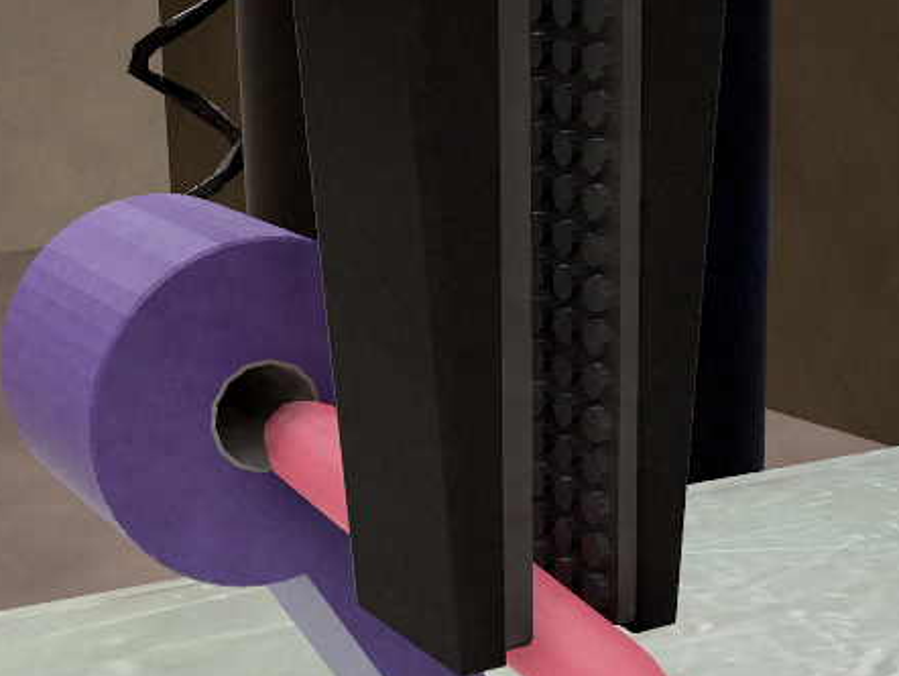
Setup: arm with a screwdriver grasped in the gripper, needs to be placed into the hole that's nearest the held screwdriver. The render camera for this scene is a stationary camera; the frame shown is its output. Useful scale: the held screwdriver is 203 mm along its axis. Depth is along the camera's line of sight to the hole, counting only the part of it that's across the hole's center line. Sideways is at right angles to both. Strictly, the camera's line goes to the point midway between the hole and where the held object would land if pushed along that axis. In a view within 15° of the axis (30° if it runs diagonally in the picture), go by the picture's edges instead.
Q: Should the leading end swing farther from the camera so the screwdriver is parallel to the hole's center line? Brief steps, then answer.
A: Leading end at (292, 429)
50 mm back along its center line: (517, 621)
If it were straight, that would be at (503, 554)
The difference has a component of 48.9 px farther from the camera
At about 8.84 px/mm, that's 48.9 / 8.84 = 5.5 mm
Its tail end leans asin(5.5 / 50) = 6° that way, so its leading end points closer to the camera
So: yes
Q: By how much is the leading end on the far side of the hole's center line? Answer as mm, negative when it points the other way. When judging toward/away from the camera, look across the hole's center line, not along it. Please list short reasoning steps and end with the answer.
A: Leading end at (292, 429), hole at (266, 416)
Gap along the axis ≈ 1.4 mm
Pushed straight in, it lands at (287, 426)
Its miss has a component of 23.4 px farther from the camera
Scale that way ≈ 7.95 px/mm
Offset = 23.4 / 7.95 = 2.9 mm
So: 2.9
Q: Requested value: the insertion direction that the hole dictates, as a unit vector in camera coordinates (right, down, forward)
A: [-0.49, -0.23, 0.84]
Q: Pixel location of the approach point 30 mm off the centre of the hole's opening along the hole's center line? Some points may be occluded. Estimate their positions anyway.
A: (380, 483)
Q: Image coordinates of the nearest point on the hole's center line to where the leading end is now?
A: (271, 418)
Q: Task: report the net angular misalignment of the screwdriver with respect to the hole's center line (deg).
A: 8
